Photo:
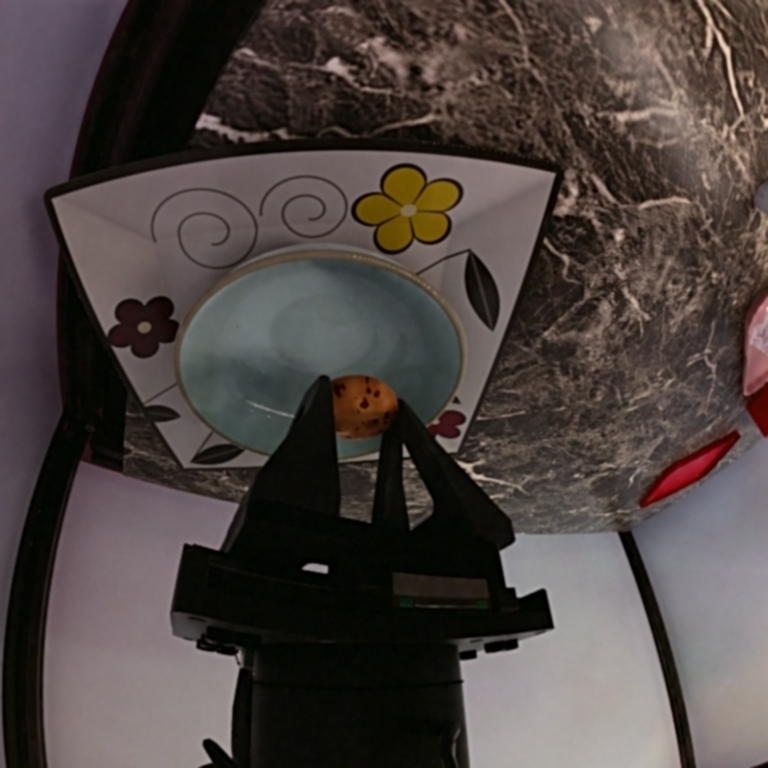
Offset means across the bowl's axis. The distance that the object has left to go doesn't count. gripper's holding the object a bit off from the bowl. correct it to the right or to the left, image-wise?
to the left

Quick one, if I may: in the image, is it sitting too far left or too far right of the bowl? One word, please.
right

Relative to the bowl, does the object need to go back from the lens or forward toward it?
Forward toward the lens, 9 mm.

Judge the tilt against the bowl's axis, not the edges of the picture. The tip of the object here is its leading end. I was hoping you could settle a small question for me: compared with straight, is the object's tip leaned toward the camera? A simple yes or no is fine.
No

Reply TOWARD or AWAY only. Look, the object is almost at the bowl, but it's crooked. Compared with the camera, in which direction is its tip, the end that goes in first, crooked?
AWAY

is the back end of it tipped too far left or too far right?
left
